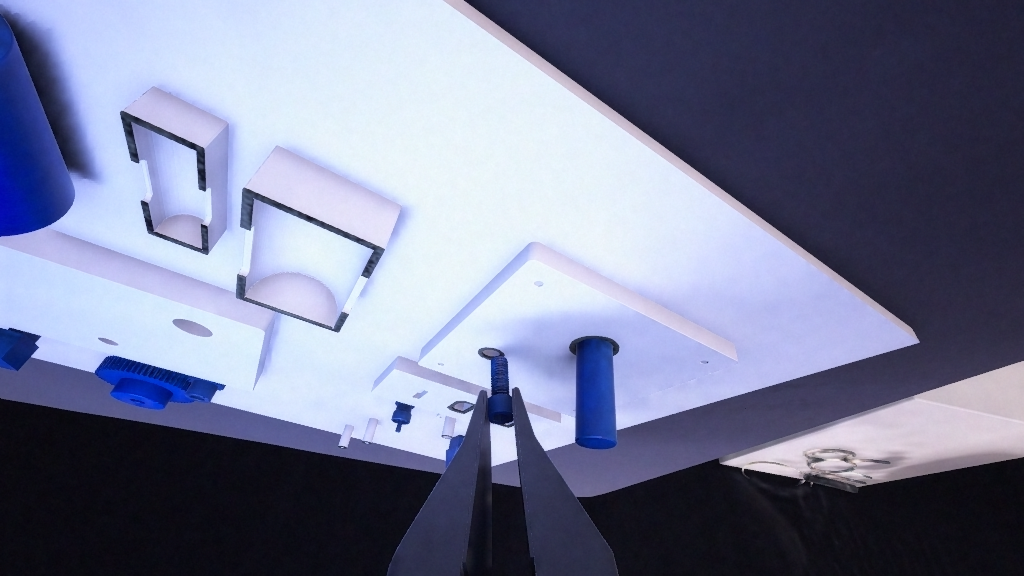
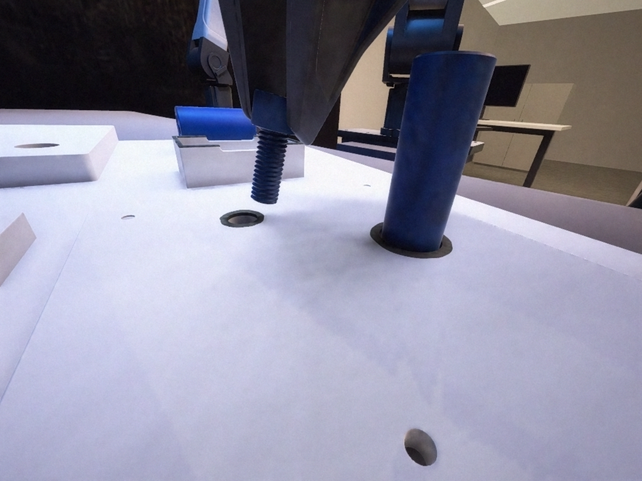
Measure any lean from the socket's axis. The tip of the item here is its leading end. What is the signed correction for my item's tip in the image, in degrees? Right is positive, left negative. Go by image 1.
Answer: 8°

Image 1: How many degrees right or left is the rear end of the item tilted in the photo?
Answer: 8° right.

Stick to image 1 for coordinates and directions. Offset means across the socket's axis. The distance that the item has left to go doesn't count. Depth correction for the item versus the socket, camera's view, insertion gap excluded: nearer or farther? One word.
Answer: farther

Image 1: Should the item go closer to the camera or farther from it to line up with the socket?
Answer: Farther

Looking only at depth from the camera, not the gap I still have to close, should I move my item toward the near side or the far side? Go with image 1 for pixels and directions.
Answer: Toward the far side.

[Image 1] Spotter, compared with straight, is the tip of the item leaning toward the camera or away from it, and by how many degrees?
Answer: Away from the camera, 7°

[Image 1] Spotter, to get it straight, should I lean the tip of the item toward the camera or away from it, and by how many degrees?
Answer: Toward the camera, 7°

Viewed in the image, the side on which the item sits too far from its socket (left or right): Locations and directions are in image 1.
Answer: Right
